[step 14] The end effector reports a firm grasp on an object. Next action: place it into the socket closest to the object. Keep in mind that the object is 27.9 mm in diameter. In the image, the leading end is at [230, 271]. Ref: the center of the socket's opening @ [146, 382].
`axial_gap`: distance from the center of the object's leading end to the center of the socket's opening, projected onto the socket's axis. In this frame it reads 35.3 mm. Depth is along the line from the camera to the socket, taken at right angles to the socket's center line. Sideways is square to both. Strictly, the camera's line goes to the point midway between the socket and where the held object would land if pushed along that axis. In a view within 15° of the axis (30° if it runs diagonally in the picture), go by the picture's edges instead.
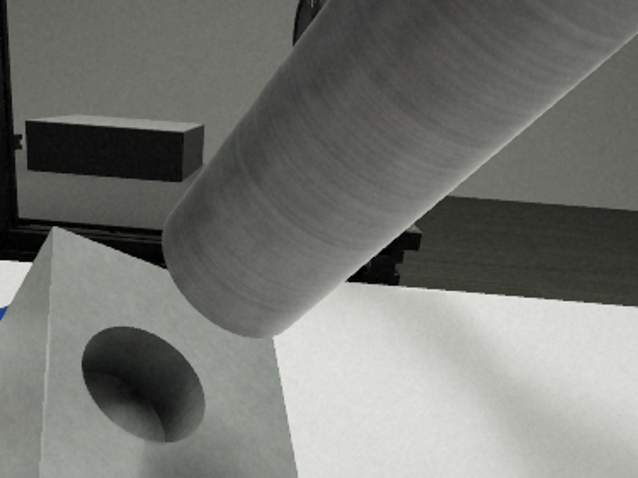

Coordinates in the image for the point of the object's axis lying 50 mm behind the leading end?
[449, 38]

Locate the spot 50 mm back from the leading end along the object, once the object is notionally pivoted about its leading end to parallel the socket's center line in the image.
[449, 13]

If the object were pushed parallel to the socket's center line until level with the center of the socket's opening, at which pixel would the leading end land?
[136, 382]

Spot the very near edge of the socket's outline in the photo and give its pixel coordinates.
[112, 421]

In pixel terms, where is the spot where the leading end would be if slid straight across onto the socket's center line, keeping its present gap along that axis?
[241, 272]

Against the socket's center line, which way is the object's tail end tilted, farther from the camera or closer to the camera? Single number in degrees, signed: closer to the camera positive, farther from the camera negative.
8.6

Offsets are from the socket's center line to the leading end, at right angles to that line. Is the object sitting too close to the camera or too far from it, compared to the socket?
Too close

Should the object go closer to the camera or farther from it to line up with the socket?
Farther

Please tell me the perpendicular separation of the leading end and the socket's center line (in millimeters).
2.6 mm
